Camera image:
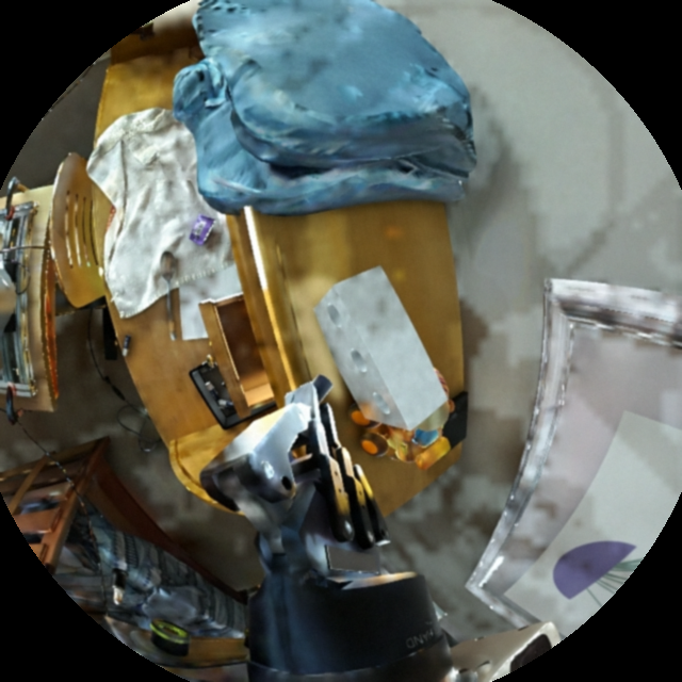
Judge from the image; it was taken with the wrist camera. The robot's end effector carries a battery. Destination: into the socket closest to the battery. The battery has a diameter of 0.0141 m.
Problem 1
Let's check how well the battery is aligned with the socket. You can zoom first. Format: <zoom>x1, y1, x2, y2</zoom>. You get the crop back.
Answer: <zoom>290, 310, 400, 420</zoom>
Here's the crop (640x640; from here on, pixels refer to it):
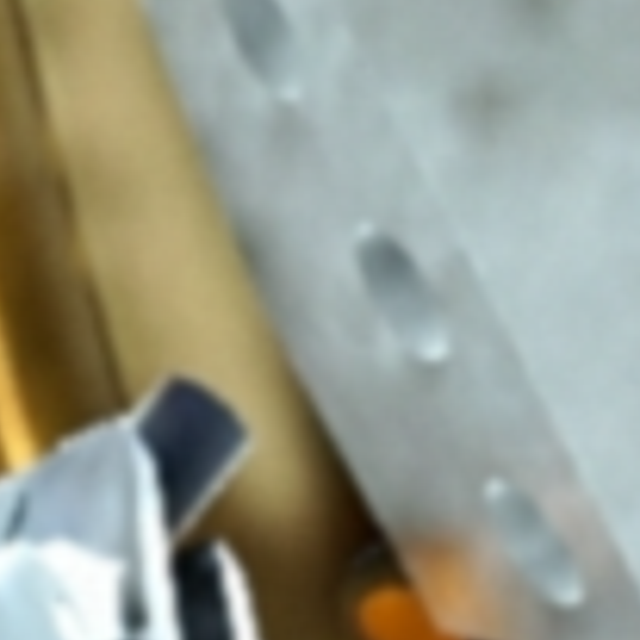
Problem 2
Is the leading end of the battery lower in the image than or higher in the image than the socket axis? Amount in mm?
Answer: lower, 0.4 mm
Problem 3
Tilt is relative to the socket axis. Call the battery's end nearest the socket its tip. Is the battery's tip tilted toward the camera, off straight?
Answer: No.
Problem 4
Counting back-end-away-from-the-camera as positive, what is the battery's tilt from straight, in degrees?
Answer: -7 degrees
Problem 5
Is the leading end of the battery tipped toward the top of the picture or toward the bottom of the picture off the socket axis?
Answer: up
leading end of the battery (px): (209, 409)
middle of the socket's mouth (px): (399, 293)
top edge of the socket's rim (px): (361, 228)
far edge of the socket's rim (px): (376, 307)
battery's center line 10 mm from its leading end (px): (163, 467)
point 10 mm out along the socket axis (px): (338, 329)
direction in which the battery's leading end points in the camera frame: [0.57, -0.68, 0.47]
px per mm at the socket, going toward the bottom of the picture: 7.6
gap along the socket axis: 29.0 mm
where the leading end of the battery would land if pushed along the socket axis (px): (390, 302)
